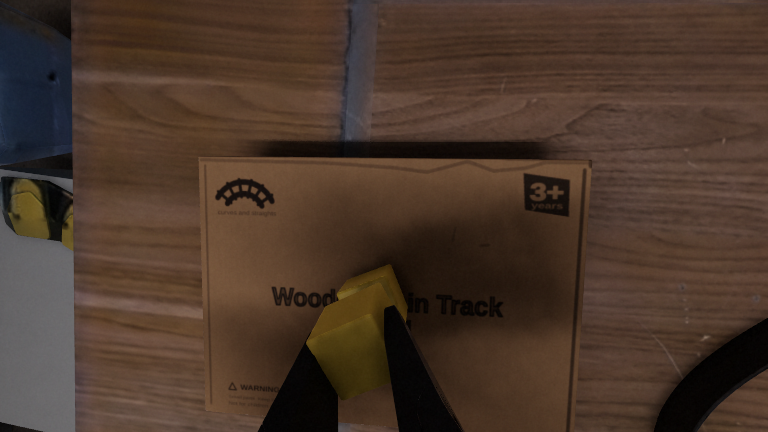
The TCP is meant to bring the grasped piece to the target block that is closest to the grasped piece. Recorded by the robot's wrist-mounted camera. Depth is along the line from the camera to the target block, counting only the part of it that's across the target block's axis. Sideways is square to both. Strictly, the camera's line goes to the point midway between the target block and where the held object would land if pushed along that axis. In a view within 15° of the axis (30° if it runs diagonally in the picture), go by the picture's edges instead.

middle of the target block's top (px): (370, 309)
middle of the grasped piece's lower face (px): (367, 320)
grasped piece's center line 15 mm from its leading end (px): (360, 342)
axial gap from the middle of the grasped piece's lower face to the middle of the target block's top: 23 mm
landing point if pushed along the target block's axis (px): (374, 301)

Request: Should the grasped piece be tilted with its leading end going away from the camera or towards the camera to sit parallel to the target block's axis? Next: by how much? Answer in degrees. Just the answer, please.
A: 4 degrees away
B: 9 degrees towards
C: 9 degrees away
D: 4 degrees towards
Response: C

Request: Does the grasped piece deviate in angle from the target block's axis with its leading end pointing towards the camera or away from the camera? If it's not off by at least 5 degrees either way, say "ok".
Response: towards

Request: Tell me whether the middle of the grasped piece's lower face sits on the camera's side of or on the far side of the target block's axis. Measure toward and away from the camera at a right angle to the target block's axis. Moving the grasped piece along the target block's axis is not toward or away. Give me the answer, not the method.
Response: camera's side

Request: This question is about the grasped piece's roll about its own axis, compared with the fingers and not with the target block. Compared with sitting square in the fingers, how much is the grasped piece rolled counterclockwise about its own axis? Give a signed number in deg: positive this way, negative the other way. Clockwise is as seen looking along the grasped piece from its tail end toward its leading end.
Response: 6

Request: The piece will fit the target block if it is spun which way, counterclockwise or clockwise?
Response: clockwise

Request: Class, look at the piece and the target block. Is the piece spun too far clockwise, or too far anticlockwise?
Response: anticlockwise
